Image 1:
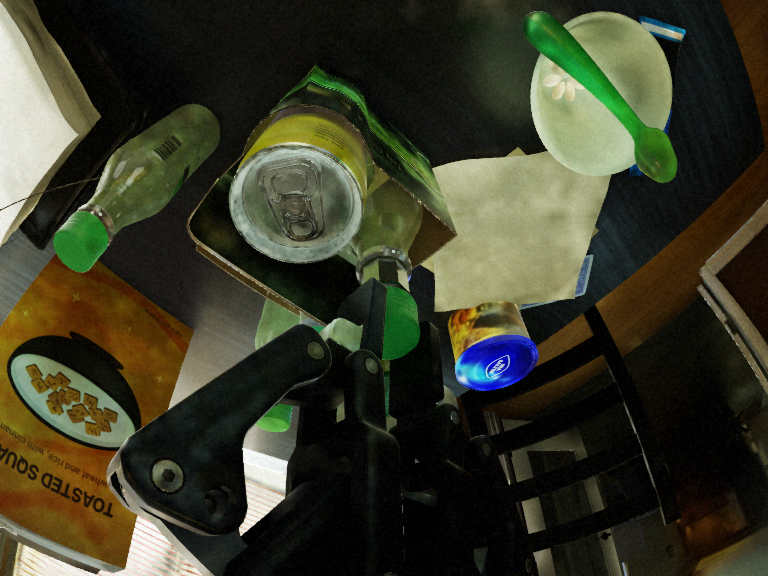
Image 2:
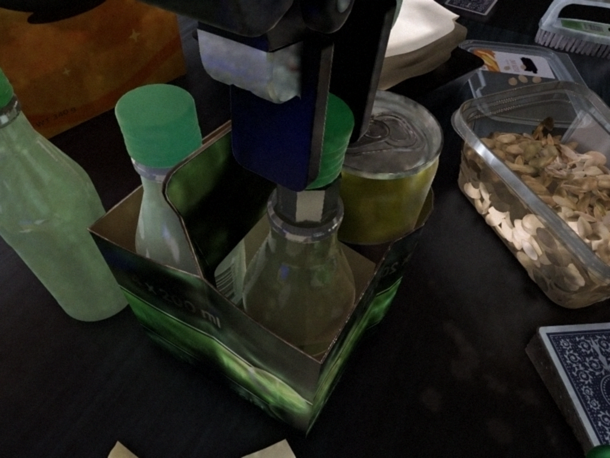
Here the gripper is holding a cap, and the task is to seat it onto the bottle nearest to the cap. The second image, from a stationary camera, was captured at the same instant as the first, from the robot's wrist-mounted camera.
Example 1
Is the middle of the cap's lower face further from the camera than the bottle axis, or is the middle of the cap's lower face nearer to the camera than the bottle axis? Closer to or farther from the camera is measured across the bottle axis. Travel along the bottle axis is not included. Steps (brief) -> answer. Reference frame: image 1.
Image 1: leading end at [385, 309], bottle at [385, 298]
Image 2: leading end at [296, 161], bottle at [308, 167]
Let g be the gap along the axis, d the offset away from image 1's camera, and s the offset to the right in image 1
s ≈ -0.2 mm
In image 1 it looks 4.6 mm out along the axis: 0.69 g + 0.72 d = 4.6
In image 2 it looks 1.4 mm out along the axis: 0.74 g - 0.21 d - 0.64 s = 1.4
Solving: g = 2.8 mm, d = 3.7 mm
Final answer: Further

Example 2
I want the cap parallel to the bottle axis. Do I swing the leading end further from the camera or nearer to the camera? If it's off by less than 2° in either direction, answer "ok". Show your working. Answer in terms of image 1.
Leading end at [385, 309]
10 mm back along its center line: [386, 324]
If it were straight, that would be at [386, 327]
The difference has a component of 2.3 px nearer to the camera
At about 1.66 px/mm, that's 2.3 / 1.66 = 1.4 mm
Its tail end leans asin(1.4 / 10) = 8° that way, so its leading end points further from the camera
Final answer: Nearer
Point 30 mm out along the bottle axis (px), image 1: [389, 355]
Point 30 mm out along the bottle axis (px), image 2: [315, 75]
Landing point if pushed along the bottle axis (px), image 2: [296, 169]
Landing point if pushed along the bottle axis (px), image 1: [385, 304]

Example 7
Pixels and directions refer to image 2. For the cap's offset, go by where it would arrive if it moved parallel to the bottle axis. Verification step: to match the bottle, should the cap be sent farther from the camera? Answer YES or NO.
YES

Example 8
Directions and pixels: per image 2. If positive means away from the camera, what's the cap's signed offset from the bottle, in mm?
-0.9 mm

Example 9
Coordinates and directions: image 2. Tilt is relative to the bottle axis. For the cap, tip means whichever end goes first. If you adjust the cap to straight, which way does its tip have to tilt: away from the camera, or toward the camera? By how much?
Away from the camera, 2 degrees

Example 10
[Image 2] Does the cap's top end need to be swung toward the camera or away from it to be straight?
The top end needs to be swung toward the camera.
